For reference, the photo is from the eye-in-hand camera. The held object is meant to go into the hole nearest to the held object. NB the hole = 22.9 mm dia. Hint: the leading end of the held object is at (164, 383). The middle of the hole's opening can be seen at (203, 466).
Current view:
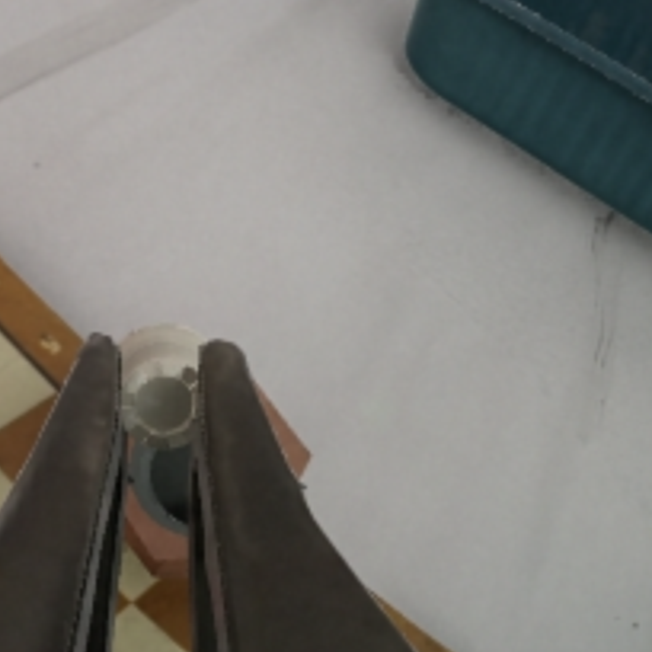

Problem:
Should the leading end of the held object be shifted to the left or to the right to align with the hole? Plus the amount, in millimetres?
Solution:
3 mm right

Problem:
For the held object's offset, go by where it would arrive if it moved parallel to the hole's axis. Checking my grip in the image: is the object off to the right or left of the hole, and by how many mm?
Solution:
Left, 3 mm

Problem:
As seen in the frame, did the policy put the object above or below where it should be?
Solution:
Above

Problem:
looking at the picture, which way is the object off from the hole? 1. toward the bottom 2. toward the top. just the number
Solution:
2

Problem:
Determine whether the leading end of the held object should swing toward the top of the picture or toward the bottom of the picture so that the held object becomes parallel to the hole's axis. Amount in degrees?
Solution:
17° down

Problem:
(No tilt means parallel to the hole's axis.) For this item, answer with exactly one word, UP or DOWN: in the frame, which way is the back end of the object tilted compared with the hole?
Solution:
DOWN

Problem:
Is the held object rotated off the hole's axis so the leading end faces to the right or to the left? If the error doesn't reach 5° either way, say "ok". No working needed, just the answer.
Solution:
Left

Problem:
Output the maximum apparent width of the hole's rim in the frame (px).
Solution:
125

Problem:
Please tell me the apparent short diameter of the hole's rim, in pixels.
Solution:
118

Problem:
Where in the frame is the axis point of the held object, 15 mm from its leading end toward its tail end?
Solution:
(164, 395)

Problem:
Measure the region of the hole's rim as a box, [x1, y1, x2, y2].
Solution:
[141, 408, 265, 526]

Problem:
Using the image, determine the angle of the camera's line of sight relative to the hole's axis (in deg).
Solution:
7

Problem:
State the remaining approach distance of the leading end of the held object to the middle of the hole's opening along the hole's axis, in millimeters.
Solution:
Unclear when looking along the axis: about 25 to 42 mm. A look from the side would help.

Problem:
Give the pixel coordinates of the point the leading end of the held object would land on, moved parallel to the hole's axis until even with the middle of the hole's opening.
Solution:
(185, 419)

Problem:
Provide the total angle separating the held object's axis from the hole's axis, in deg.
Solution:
18
